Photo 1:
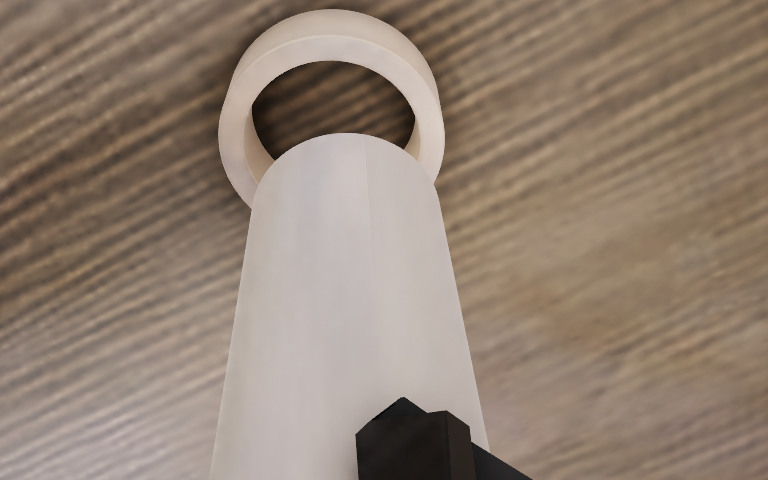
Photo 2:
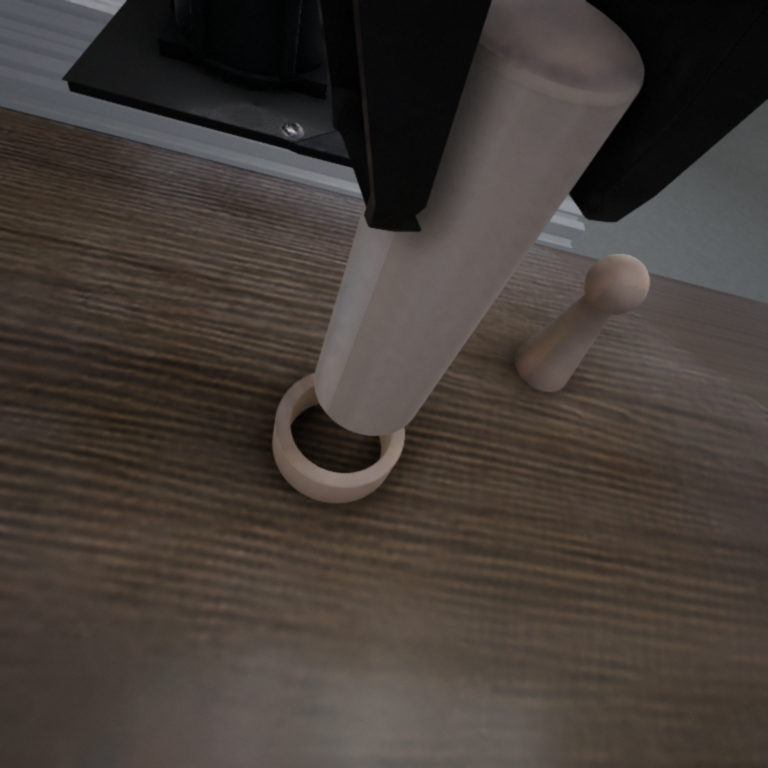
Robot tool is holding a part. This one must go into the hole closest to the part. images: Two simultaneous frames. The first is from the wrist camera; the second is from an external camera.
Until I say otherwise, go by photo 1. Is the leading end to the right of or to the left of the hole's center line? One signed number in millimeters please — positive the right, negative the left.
3.0
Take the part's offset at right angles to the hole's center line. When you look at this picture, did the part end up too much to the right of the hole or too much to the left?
right
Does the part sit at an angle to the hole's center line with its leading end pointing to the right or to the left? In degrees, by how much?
Left, 1°
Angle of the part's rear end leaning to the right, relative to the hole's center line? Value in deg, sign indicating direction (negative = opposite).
1
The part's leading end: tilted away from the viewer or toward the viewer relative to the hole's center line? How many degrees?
Away, 1°
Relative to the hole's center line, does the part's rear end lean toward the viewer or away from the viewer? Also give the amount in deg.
Toward, 1°
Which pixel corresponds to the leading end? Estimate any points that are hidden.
[346, 218]
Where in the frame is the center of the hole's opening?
[331, 145]
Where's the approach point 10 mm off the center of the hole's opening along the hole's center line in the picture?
[330, 171]
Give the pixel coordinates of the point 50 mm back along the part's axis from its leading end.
[350, 445]
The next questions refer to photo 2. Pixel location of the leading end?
[368, 386]
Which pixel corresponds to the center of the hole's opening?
[342, 424]
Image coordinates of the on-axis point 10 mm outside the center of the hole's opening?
[348, 408]
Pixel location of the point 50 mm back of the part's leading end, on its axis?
[432, 251]
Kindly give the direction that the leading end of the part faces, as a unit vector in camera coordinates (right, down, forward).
[-0.26, 0.51, 0.82]
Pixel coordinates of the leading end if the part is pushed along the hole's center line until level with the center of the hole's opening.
[350, 429]
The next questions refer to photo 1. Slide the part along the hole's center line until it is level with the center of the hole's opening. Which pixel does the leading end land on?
[348, 144]
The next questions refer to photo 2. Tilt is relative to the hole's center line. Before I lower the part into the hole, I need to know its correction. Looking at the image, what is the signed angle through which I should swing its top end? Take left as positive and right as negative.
2°
